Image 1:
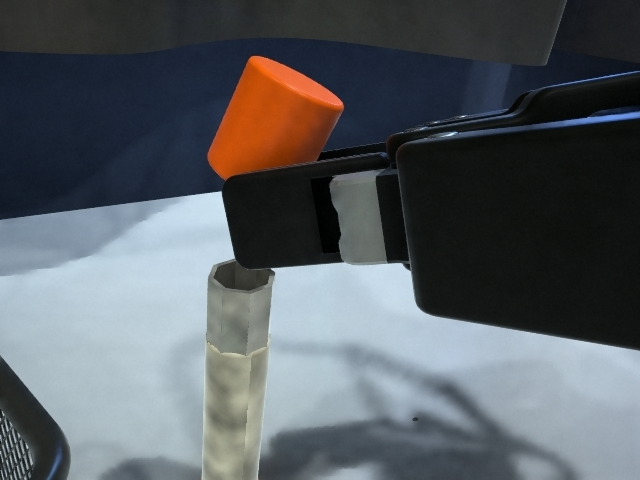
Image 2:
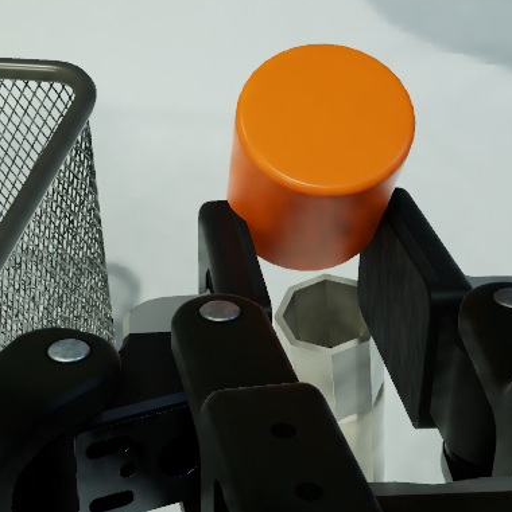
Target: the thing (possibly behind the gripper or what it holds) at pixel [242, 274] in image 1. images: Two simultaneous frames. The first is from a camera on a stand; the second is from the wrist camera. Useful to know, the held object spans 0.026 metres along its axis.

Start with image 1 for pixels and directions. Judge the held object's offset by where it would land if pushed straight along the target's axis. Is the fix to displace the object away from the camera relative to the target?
Yes
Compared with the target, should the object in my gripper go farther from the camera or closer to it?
It should go farther from the camera.
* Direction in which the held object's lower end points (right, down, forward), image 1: [-0.46, 0.80, 0.38]
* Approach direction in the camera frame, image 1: [-0.11, 0.88, 0.46]
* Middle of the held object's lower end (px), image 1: (252, 177)
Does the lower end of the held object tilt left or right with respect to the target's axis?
Left
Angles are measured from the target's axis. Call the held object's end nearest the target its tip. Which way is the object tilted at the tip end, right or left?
Left
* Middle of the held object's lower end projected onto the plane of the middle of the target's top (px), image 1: (246, 281)
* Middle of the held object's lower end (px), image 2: (302, 203)
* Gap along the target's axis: 31 mm
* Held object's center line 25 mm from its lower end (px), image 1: (296, 85)
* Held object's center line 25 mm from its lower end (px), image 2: (324, 119)
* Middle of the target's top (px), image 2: (328, 312)
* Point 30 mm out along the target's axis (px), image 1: (247, 174)
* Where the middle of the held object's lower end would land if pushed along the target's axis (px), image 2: (315, 325)
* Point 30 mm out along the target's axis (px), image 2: (317, 193)
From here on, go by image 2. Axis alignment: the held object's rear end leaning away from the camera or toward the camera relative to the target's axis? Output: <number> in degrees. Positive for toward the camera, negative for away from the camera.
+19
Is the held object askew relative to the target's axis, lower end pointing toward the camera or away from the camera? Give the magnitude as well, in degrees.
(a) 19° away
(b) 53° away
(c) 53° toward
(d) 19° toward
a
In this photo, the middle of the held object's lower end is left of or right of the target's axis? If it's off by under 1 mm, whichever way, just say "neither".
Left
